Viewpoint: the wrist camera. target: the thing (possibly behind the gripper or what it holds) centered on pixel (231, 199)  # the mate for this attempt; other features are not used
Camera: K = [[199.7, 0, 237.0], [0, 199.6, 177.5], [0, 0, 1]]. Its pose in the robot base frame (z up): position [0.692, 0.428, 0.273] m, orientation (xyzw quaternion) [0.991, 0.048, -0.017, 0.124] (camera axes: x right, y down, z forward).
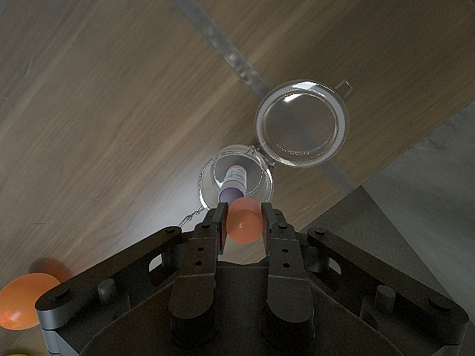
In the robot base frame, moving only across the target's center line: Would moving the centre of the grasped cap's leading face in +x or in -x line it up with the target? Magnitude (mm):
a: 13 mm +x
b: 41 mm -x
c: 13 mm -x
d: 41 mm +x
c
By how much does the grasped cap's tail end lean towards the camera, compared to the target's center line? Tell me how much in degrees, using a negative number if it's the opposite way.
0
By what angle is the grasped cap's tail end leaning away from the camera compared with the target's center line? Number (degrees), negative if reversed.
0
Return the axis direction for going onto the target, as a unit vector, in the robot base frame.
[0.00, 0.00, -1.00]
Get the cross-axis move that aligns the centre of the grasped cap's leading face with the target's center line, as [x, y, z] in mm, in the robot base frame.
[-12.7, 3.4, 0.0]
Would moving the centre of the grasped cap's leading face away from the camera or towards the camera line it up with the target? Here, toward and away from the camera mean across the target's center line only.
Towards
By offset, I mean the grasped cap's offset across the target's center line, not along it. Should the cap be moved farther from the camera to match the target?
No
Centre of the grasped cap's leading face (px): (244, 212)
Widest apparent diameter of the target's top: 28 px
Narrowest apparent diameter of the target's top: 26 px
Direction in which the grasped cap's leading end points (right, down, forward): [0.05, -0.25, 0.97]
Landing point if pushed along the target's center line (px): (245, 204)
